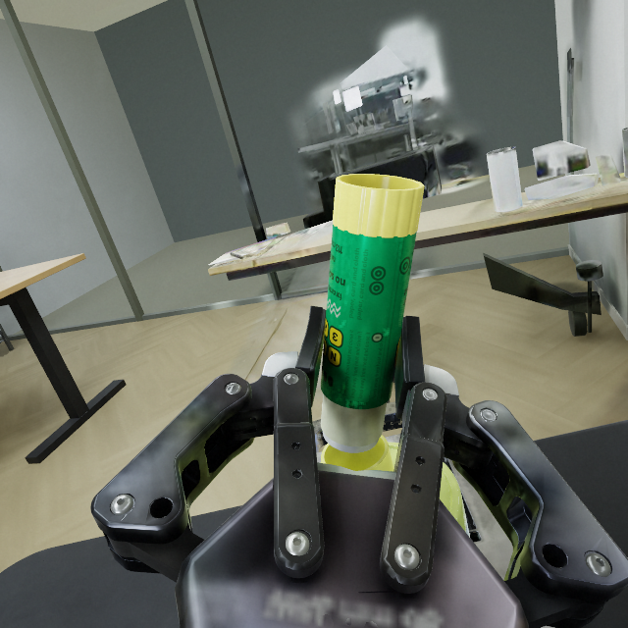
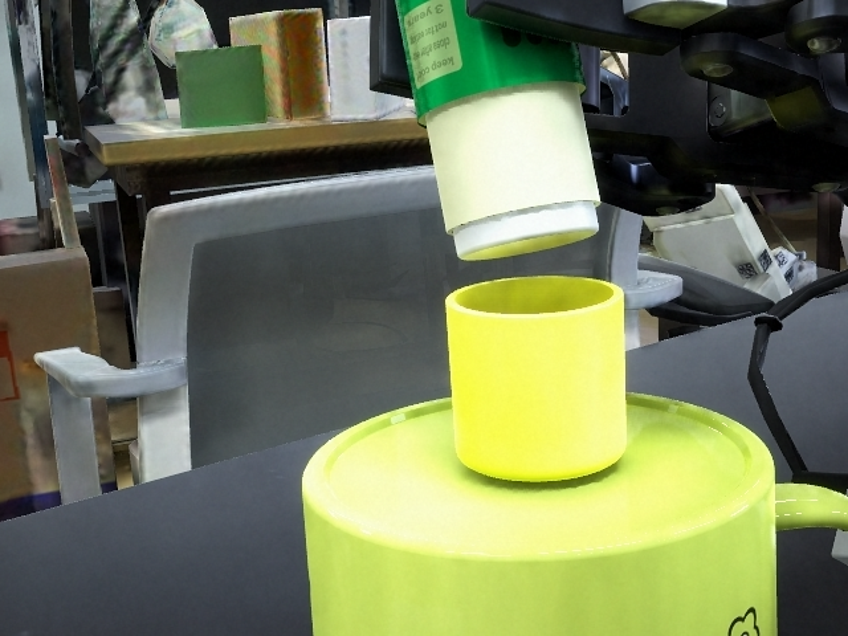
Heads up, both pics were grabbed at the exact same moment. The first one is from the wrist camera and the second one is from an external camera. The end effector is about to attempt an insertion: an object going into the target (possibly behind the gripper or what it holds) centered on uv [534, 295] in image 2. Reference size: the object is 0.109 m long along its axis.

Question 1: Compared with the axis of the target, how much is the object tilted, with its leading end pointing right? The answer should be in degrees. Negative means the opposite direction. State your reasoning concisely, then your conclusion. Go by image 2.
Leading end at (528, 246)
30 mm back along its center line: (496, 78)
If it were straight, that would be at (521, 70)
The difference has a component of 25.5 px left
At about 5.87 px/mm, that's 25.5 / 5.87 = 4.3 mm
Its top leans asin(4.3 / 30) = 8° that way, so its leading end points right
Answer: 8
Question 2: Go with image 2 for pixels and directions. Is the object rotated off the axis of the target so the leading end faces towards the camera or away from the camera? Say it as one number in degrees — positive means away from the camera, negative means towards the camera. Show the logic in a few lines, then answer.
If it were straight, the object would be seen about 79° from end-on
It's seen about 96° from end-on
Its top leans 96 - 79 = 17° away from the camera, so its leading end points towards the camera
Answer: -17
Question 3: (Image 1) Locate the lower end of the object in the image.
(350, 434)
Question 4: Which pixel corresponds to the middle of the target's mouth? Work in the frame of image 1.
(354, 451)
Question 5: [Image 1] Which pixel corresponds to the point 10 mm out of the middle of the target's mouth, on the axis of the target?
(349, 433)
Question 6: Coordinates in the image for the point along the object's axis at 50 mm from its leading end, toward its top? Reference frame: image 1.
(362, 334)
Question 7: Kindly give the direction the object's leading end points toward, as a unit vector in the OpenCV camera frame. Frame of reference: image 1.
[-0.06, 0.90, 0.43]
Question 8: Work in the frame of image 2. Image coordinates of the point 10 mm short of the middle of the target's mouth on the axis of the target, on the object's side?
(531, 238)
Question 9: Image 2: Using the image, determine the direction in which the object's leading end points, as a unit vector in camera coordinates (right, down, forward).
[0.18, 0.98, -0.06]
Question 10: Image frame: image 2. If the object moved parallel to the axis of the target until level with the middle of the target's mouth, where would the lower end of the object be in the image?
(530, 295)
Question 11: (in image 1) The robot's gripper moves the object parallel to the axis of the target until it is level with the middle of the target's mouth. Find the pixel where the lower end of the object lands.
(354, 450)
